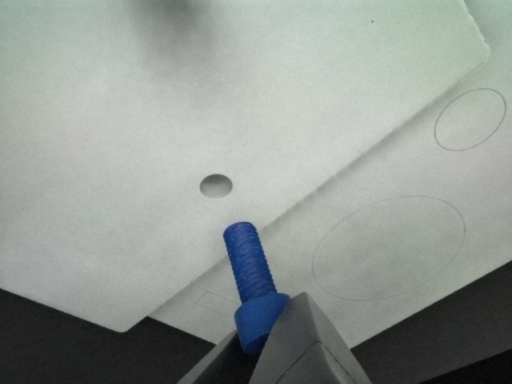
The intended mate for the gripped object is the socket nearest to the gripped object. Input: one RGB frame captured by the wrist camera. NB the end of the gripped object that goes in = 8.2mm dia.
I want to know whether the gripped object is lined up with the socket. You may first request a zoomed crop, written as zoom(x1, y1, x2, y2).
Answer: zoom(110, 104, 390, 384)
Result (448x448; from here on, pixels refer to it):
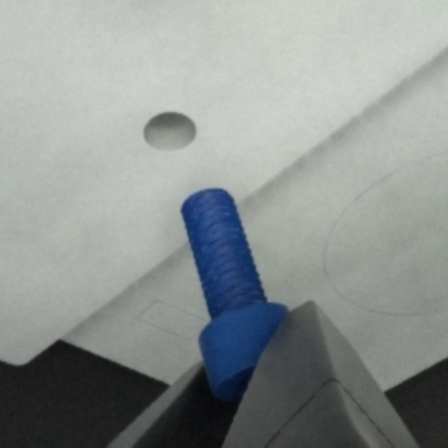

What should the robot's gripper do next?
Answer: Swing the gripped object's back end 8° left and 10° towards the camera, pivoting on its leading end. Move the gripped object 5 mm left and 2 mm away from the camera. Then guide it straight in.

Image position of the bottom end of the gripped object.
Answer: [207, 204]

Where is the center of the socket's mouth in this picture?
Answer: [169, 133]

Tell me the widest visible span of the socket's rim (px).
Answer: 51 px

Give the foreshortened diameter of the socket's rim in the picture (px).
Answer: 39 px

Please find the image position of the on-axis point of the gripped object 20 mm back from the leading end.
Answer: [244, 323]

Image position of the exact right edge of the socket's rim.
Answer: [195, 130]

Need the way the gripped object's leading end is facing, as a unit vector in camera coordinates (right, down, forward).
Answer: [-0.28, -0.74, 0.61]

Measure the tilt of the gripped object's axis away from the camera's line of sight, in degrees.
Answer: 57°

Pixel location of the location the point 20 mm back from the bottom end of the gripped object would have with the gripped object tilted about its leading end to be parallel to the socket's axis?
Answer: [222, 314]

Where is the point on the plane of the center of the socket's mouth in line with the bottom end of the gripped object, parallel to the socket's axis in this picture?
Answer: [195, 120]
